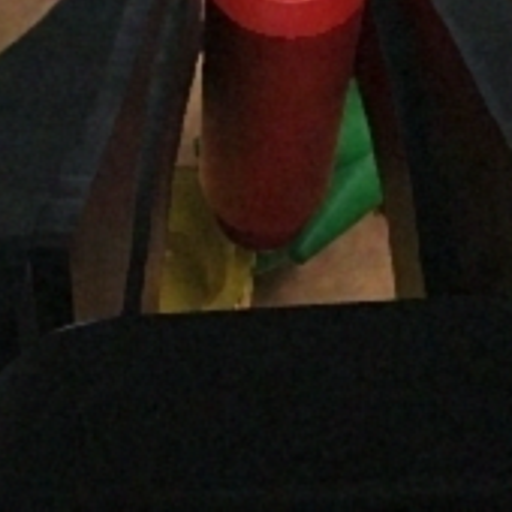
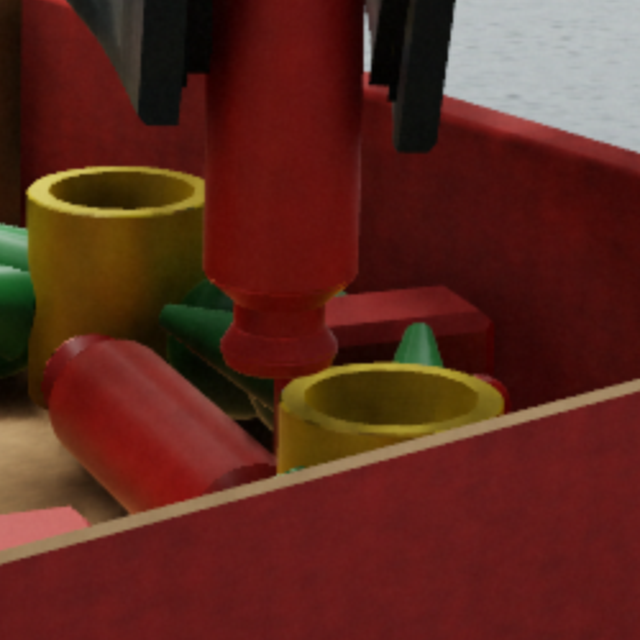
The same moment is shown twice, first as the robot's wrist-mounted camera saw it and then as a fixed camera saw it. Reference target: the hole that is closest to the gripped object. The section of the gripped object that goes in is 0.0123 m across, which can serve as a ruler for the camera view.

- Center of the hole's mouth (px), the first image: (161, 250)
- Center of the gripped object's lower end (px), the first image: (261, 210)
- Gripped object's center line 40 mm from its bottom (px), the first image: (280, 27)
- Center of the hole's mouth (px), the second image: (392, 397)
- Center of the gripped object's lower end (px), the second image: (278, 363)
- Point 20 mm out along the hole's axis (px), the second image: (396, 217)
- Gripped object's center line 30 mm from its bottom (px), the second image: (284, 84)
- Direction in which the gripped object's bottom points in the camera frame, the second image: [-0.05, 0.96, 0.28]
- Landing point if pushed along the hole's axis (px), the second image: (277, 409)
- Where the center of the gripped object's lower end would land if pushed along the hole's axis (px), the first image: (259, 228)

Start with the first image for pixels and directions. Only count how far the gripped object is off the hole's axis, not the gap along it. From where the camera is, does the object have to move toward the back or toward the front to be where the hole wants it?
front

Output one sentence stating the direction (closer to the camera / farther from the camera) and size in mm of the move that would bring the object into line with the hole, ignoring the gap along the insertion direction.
Move it 3.2 mm closer to the camera.
